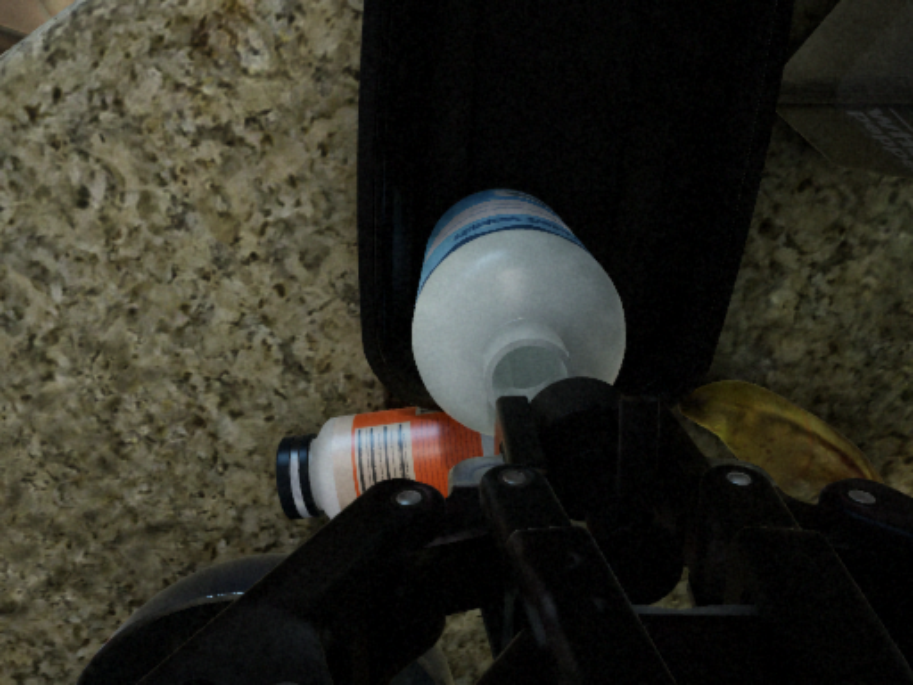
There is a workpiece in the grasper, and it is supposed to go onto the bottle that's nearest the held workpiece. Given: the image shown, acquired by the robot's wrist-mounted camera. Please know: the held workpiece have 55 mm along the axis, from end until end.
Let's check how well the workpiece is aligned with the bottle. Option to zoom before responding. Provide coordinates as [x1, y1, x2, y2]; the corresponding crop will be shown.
[350, 200, 760, 610]
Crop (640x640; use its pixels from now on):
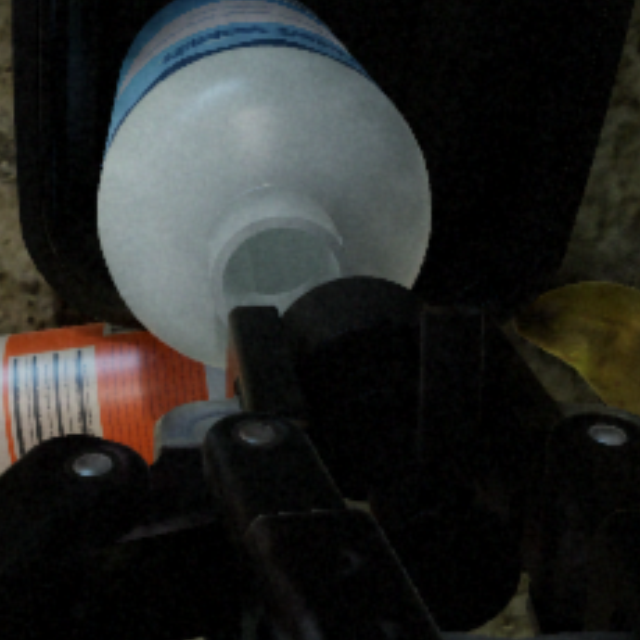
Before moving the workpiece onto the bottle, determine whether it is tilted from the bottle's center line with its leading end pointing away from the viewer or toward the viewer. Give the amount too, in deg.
0.6 deg away
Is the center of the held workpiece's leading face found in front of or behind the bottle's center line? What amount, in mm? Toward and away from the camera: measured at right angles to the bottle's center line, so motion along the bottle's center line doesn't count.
7.7 mm behind
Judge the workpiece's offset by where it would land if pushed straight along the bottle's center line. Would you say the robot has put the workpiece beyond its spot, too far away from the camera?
Yes
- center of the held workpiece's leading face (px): (355,359)
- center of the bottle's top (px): (281,283)
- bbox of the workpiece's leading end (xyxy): [265, 274, 445, 439]
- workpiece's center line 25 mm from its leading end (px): (389,439)
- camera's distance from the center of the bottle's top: 18.8 cm
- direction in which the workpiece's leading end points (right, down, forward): [-0.02, -0.30, 0.95]
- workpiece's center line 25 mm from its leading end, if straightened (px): (387,441)
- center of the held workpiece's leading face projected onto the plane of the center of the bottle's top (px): (336,310)
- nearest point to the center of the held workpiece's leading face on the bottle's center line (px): (294,330)
